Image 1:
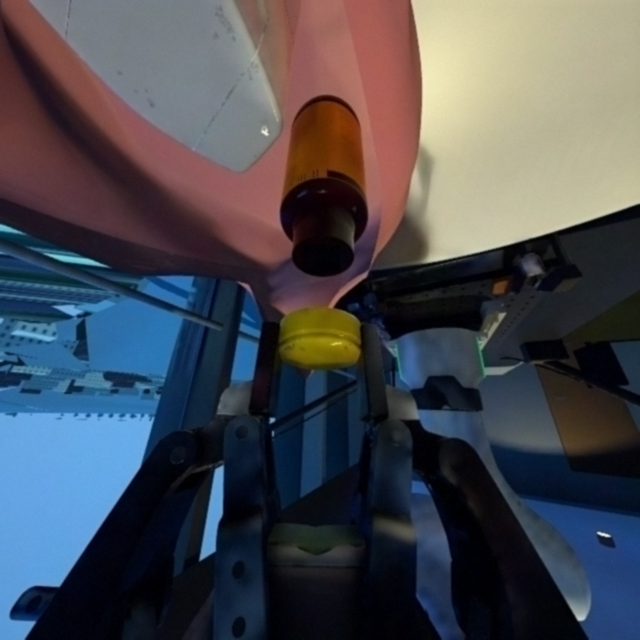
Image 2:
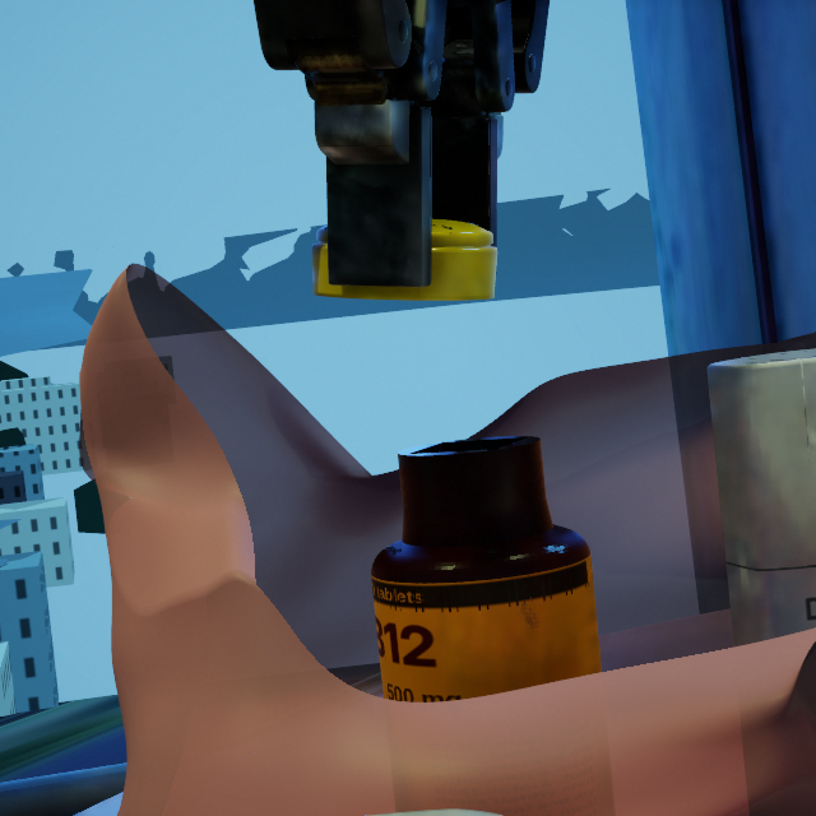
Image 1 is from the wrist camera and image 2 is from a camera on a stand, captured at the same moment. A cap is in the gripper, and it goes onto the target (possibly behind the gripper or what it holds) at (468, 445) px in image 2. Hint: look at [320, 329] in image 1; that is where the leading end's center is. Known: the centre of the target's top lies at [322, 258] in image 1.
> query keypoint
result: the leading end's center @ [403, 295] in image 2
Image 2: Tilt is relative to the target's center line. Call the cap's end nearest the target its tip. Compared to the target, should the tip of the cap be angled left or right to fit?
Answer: Right.
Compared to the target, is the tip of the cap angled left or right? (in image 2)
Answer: Left.
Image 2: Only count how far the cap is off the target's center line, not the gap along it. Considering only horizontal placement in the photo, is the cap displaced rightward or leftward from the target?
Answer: It's displaced leftward.
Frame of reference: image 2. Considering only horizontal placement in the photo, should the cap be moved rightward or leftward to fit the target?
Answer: It should be moved rightward.
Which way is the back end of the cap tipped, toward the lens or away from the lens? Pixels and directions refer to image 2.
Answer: Toward the lens
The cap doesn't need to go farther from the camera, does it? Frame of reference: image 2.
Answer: No, it doesn't.
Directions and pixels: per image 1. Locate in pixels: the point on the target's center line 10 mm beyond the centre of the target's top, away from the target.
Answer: [322, 275]
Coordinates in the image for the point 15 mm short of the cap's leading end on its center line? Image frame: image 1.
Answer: [319, 358]
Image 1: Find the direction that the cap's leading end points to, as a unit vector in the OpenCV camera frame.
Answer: [0.03, -0.86, 0.51]
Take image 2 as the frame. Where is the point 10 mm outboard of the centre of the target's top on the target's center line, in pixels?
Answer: [464, 400]
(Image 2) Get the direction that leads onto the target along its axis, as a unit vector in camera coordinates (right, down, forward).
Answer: [0.10, 0.99, 0.07]
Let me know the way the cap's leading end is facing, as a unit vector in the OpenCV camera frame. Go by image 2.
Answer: [-0.02, 0.99, 0.11]
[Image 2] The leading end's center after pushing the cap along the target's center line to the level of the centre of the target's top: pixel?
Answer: [419, 448]
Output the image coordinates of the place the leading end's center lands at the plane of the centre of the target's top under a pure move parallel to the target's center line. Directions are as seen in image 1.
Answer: [322, 272]
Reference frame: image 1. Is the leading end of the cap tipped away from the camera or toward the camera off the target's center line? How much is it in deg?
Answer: Away, 7°
